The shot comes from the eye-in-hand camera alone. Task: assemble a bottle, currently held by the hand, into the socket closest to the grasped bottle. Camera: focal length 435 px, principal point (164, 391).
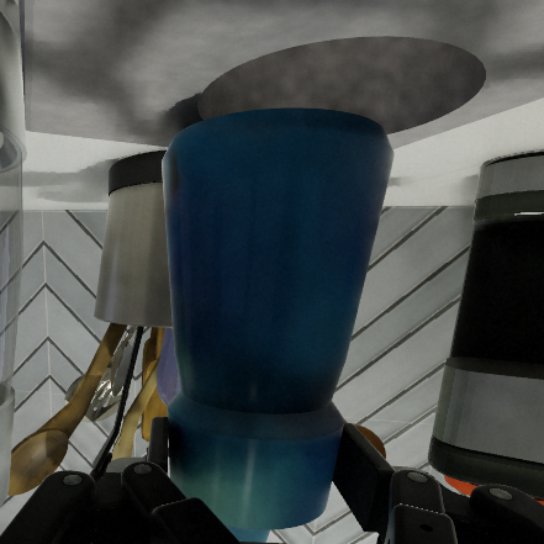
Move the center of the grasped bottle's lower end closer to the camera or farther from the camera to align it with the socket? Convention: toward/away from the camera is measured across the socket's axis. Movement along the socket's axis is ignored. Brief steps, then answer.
Leading end at (273, 146), socket at (327, 105)
Gap along the axis ≈ 5.7 mm
Pushed straight in, it lands at (274, 127)
Its miss has a component of 17.6 px farther from the camera
Scale that way ≈ 1.17 px/mm
Offset = 17.6 / 1.17 = 15.0 mm
Answer: closer
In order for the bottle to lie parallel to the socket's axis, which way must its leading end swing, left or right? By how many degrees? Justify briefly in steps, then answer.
Leading end at (273, 146)
50 mm back along its center line: (260, 302)
If it were straight, that would be at (261, 302)
The difference has a component of 0.3 px left
At about 2.88 px/mm, that's 0.3 / 2.88 = 0.1 mm
Its back end leans asin(0.1 / 50) = 0° that way
Answer: 0 deg
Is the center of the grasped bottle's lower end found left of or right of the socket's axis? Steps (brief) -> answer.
Leading end at (273, 146), socket at (327, 105)
Gap along the axis ≈ 5.7 mm
Pushed straight in, it lands at (274, 127)
Its miss has a component of 51.4 px left
Scale that way ≈ 3.45 px/mm
Offset = 51.4 / 3.45 = 14.9 mm
Answer: left
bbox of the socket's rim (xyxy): [198, 36, 486, 144]
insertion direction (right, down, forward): [0.02, -0.97, -0.25]
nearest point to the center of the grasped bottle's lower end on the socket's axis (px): (325, 128)
